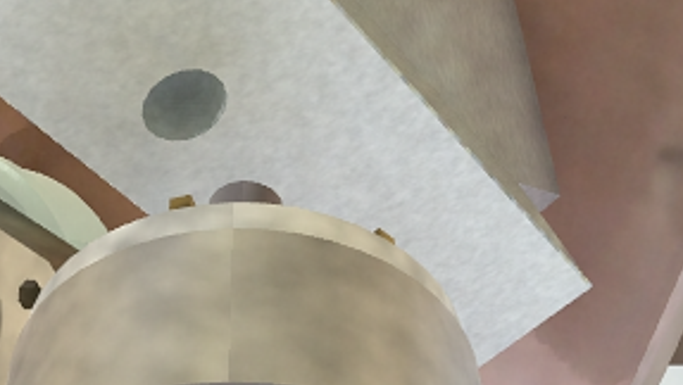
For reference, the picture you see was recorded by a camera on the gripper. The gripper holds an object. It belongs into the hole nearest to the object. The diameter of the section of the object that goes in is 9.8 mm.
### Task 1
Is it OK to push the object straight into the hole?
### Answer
No. Tilt the object's back end 17.0° right and 6.2° away from the camera, pivoting on its leading end. Shift the object 1.5 mm left and 2.3 mm away from the camera. Then push it straight in.
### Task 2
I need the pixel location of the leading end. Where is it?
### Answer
x=245, y=209
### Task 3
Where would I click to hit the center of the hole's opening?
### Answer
x=184, y=105
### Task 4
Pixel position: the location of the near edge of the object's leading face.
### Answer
x=233, y=181
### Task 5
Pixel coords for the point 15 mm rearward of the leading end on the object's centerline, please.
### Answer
x=244, y=292
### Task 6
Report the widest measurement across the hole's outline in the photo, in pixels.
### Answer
88
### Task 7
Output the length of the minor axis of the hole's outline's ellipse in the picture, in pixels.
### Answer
67
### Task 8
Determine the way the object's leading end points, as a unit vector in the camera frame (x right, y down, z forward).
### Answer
[0.04, -0.60, 0.80]
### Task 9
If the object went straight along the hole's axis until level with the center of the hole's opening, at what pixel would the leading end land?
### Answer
x=189, y=90
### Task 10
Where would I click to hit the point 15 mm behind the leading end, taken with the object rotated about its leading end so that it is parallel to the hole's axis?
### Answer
x=282, y=288
